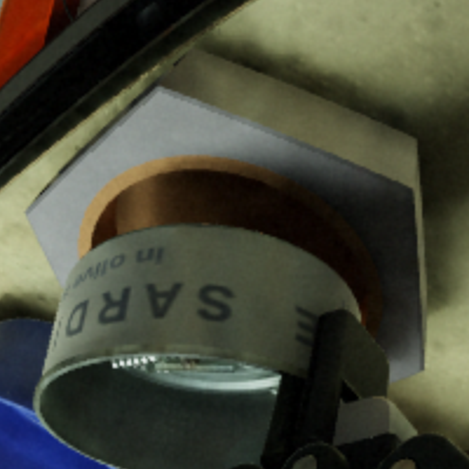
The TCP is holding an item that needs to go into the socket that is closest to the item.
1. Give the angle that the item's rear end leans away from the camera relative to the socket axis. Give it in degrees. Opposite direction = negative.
+8
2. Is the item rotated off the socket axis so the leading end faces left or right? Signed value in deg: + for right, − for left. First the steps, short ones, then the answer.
Leading end at [210, 317]
30 mm back along its center line: [200, 417]
If it were straight, that would be at [177, 402]
The difference has a component of 27.5 px right
At about 4.03 px/mm, that's 27.5 / 4.03 = 6.8 mm
Its rear end leans asin(6.8 / 30) = 13° that way, so its leading end points left
Answer: -13
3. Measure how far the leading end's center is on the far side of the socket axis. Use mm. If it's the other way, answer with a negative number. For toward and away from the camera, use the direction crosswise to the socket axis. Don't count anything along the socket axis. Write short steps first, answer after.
Leading end at [210, 317], socket at [223, 293]
Gap along the axis ≈ 11.0 mm
Pushed straight in, it lands at [221, 291]
Its miss has a component of 1.6 px toward the camera
Scale that way ≈ 2.42 px/mm
Offset = 1.6 / 2.42 = 0.7 mm
Answer: -0.7
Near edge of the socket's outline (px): [268, 183]
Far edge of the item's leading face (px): [182, 379]
